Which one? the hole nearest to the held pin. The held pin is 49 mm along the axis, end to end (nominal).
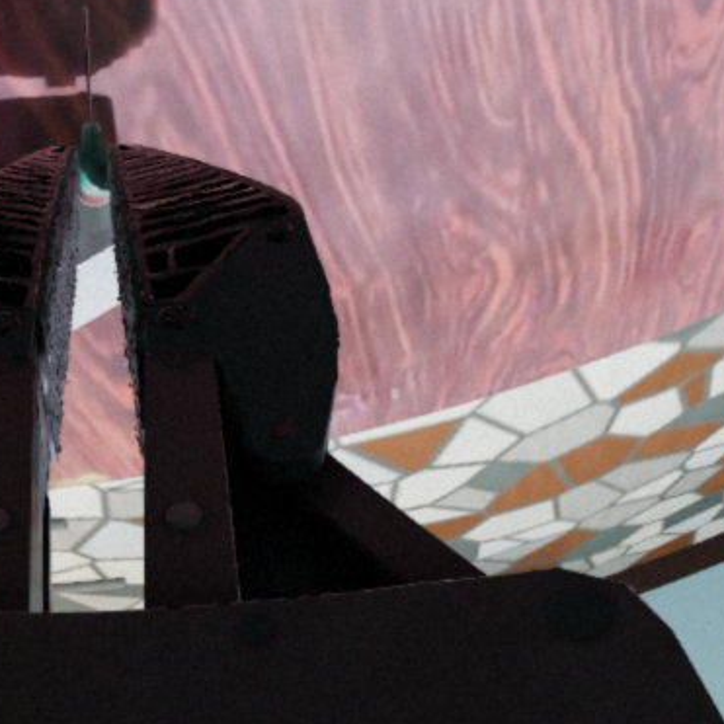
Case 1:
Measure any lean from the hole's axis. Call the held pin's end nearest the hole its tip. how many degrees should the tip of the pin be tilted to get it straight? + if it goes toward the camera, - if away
-12°
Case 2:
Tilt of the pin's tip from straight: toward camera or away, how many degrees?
Toward, 12°
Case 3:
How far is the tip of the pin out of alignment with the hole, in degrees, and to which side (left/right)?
2 degrees, left
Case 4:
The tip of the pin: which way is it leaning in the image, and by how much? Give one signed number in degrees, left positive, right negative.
2°
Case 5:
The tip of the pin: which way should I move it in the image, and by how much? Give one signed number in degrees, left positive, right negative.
-2°
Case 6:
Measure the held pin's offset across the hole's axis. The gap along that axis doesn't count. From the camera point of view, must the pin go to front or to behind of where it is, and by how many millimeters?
To front, 3 mm
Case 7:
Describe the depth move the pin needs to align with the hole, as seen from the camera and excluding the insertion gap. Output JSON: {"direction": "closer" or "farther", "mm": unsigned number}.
{"direction": "closer", "mm": 3}
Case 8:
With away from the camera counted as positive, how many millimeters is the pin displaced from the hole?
3 mm
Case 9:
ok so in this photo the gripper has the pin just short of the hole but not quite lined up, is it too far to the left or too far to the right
too far to the right
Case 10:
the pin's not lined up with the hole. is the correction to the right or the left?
to the left
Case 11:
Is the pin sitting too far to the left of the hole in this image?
No
